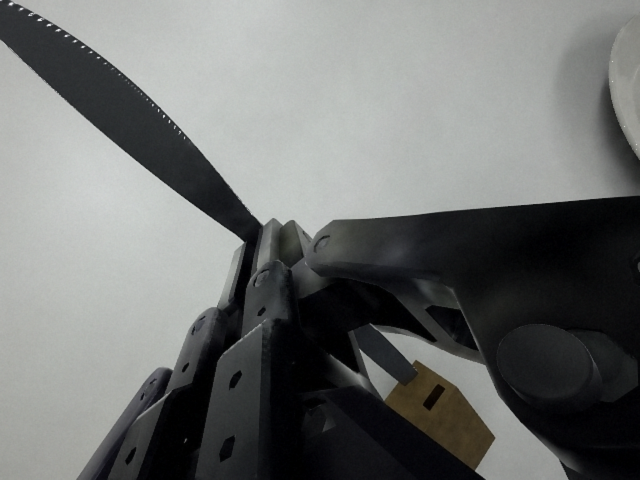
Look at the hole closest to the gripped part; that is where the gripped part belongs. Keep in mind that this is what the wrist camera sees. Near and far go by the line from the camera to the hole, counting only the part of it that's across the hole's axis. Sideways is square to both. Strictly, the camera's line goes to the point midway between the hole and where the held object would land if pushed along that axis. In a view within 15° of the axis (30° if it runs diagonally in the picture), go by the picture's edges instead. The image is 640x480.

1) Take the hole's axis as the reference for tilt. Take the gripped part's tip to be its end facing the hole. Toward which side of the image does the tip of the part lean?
Right
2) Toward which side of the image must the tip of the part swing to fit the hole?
Left
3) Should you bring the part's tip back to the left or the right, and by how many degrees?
The left, 5°
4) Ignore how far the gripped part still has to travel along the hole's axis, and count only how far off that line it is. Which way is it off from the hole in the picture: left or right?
Left
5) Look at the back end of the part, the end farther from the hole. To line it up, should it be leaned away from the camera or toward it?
Toward it
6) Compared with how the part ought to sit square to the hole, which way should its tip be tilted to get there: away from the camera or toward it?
Away from the camera
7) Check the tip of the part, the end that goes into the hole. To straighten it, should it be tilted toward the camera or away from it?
Away from it
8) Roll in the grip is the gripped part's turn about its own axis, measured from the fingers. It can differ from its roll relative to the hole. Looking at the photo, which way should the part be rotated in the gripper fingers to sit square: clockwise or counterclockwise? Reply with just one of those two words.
clockwise
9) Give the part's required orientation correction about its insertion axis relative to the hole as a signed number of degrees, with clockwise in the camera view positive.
-15°
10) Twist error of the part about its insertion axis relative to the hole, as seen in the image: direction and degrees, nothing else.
clockwise 15°
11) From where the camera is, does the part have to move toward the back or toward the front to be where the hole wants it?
front
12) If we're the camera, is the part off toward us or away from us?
away from us
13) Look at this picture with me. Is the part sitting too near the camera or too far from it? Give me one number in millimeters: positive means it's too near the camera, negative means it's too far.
-7.1 mm
